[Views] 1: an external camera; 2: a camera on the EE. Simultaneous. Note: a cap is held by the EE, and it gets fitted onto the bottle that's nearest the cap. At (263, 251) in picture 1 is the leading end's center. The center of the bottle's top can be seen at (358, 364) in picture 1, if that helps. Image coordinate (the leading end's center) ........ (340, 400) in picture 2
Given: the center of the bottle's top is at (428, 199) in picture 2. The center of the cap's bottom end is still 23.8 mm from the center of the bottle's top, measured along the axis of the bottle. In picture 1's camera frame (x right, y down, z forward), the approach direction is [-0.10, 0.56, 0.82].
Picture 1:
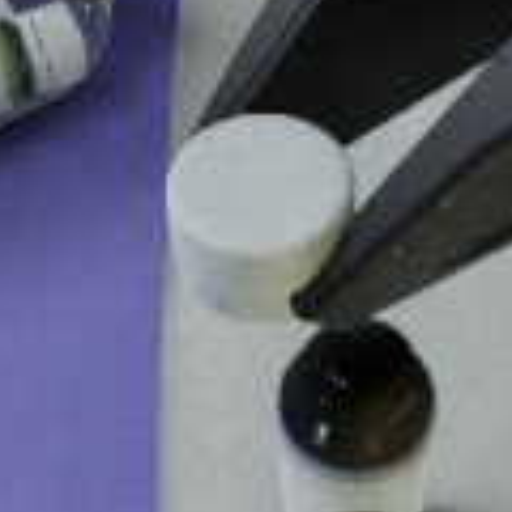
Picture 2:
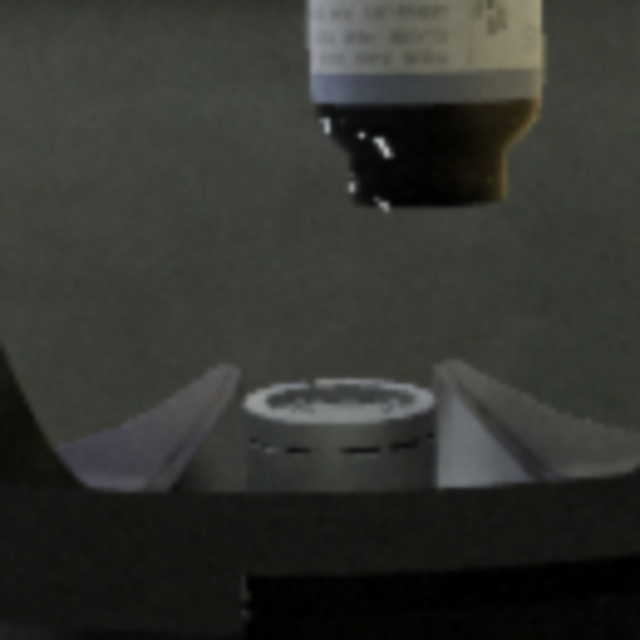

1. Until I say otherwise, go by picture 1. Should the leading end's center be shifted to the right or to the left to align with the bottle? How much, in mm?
12 mm right
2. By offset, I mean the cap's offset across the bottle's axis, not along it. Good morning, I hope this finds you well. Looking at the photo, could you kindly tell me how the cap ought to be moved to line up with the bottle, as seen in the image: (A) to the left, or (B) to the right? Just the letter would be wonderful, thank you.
B
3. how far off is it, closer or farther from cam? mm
farther, 2 mm
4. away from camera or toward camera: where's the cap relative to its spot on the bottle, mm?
away from camera, 2 mm
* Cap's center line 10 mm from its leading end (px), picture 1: (260, 198)
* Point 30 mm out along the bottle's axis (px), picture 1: (365, 229)
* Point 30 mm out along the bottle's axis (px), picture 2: (429, 469)
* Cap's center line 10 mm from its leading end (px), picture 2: (340, 483)
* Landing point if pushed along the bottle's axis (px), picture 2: (338, 194)
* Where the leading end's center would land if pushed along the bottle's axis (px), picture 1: (271, 355)
